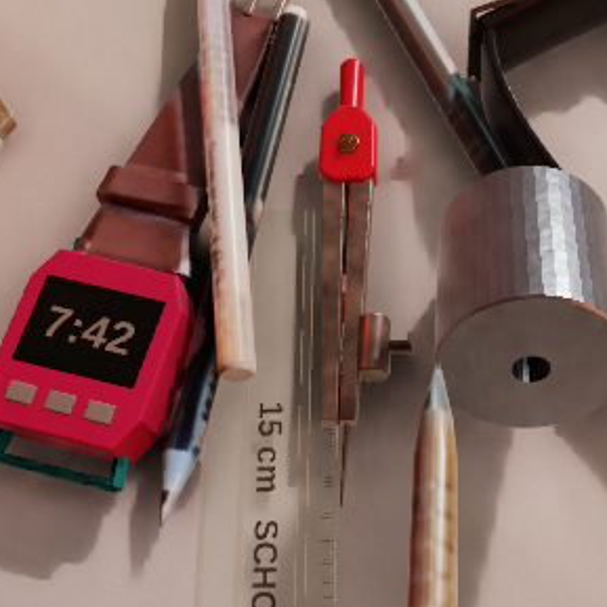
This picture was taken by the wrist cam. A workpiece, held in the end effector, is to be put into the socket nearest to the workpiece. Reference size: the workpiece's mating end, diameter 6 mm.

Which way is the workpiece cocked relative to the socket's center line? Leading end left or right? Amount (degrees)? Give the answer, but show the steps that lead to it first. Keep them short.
Leading end at (437, 363)
30 mm back along its center line: (433, 508)
If it were straight, that would be at (432, 505)
The difference has a component of 0.7 px right
At about 6.37 px/mm, that's 0.7 / 6.37 = 0.1 mm
Its tail end leans asin(0.1 / 30) = 0° that way
Answer: 0 degrees
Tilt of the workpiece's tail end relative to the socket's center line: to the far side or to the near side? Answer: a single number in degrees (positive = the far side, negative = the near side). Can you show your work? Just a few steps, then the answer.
If it were straight, the workpiece would be seen about 48° from end-on
It's seen about 49° from end-on
Its tail end leans 49 - 48 = 1° to the far side, so its leading end points to the near side
Answer: 1
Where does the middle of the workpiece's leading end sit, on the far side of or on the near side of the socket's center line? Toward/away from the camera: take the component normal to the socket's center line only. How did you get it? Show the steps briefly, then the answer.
Leading end at (437, 363), socket at (531, 369)
Gap along the axis ≈ 3.4 mm
Pushed straight in, it lands at (437, 349)
Its miss has a component of 21.7 px to the near side
Scale that way ≈ 3.72 px/mm
Offset = 21.7 / 3.72 = 5.8 mm
Answer: Near side
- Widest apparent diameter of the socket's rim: 39 px
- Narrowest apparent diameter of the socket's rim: 26 px
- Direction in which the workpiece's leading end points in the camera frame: [0.03, -0.81, 0.58]
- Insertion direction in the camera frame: [0.03, -0.80, 0.60]
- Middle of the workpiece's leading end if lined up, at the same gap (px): (532, 383)
